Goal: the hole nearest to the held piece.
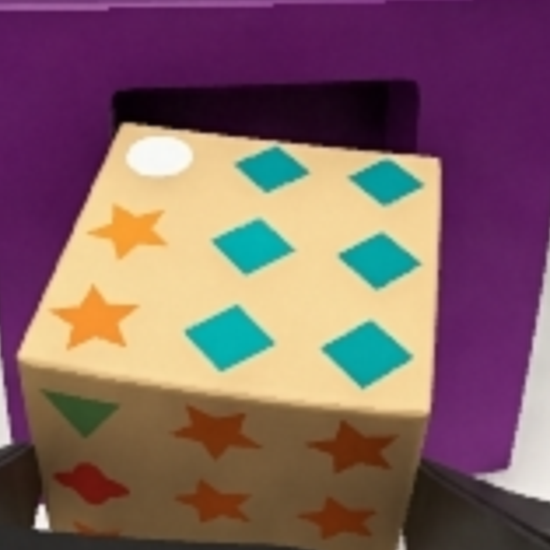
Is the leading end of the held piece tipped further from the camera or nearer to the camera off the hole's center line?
nearer
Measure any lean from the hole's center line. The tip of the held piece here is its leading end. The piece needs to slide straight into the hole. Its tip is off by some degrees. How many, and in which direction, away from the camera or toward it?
9 degrees, toward the camera.
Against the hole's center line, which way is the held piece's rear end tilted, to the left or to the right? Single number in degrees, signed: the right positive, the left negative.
-18
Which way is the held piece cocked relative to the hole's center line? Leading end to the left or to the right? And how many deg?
right, 18°
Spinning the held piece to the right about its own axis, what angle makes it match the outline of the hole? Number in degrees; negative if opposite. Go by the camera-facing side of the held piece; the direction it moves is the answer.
-1
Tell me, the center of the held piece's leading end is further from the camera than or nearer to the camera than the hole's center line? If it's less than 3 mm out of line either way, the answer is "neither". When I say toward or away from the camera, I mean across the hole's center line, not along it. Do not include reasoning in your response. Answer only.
neither
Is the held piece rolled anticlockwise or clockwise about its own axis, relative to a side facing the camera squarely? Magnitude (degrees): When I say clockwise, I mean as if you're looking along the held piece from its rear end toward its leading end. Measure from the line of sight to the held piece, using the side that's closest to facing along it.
anticlockwise, 6°
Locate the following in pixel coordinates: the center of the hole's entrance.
(265, 222)
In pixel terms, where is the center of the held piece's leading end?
(273, 253)
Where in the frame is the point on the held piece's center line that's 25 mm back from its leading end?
(252, 348)
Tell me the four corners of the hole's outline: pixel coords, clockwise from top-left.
(108, 88), (422, 77), (400, 331), (119, 347)
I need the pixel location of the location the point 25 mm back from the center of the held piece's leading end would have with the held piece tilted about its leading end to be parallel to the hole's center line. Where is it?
(292, 327)
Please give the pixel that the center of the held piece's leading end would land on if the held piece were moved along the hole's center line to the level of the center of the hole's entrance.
(264, 219)
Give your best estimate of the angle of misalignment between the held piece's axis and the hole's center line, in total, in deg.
20°
